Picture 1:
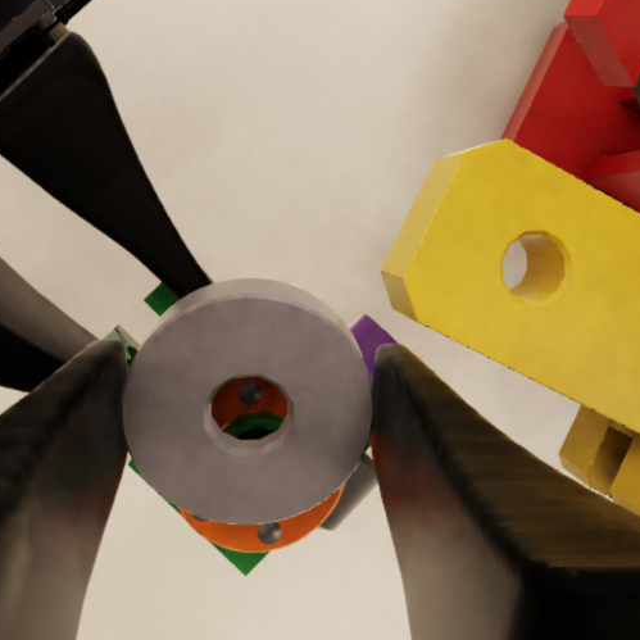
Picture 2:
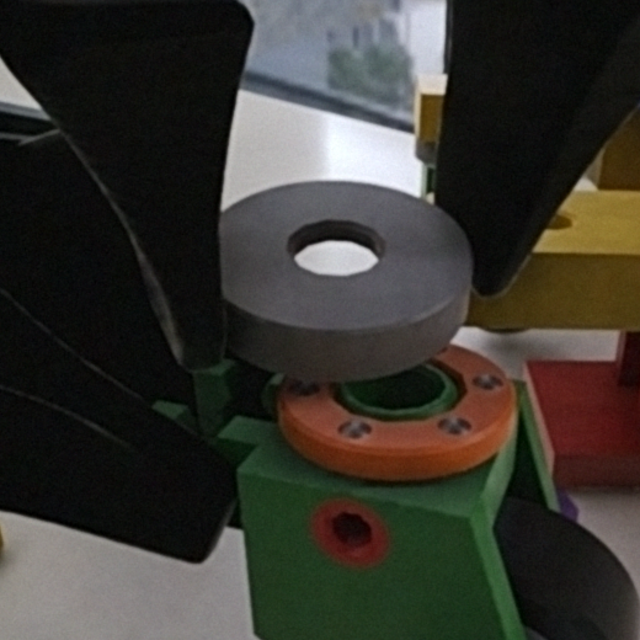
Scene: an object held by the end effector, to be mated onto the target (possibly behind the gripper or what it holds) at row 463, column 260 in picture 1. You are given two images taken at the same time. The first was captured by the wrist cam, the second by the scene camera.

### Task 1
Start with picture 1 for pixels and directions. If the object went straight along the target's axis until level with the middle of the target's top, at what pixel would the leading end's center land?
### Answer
(248, 378)
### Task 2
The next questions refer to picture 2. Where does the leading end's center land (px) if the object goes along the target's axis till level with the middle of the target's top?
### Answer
(337, 340)
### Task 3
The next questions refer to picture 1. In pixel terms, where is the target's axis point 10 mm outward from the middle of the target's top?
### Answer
(264, 483)
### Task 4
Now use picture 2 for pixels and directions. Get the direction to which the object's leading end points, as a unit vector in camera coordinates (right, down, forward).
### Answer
[-0.06, 0.73, 0.68]
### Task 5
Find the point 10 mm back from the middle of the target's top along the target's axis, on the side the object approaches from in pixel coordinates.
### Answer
(398, 326)
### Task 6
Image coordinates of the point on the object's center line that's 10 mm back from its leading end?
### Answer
(336, 248)
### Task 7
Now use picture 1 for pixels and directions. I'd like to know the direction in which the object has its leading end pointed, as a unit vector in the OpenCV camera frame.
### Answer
[-0.06, -0.21, 0.98]
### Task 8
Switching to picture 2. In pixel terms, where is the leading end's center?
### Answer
(336, 296)
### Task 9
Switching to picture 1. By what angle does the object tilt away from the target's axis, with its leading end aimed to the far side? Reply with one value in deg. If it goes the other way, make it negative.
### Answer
-12
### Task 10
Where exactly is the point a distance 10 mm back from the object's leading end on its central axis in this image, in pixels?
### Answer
(249, 414)
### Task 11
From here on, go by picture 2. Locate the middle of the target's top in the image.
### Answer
(397, 380)
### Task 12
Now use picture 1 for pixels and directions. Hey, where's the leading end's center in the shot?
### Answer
(250, 389)
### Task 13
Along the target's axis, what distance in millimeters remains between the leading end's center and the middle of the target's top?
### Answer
9 mm
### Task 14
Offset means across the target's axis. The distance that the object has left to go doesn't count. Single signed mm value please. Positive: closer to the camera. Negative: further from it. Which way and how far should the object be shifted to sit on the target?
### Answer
-19
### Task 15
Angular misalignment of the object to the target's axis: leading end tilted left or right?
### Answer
right
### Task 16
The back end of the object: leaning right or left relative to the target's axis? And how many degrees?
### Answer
7° left
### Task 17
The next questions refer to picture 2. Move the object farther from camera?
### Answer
No
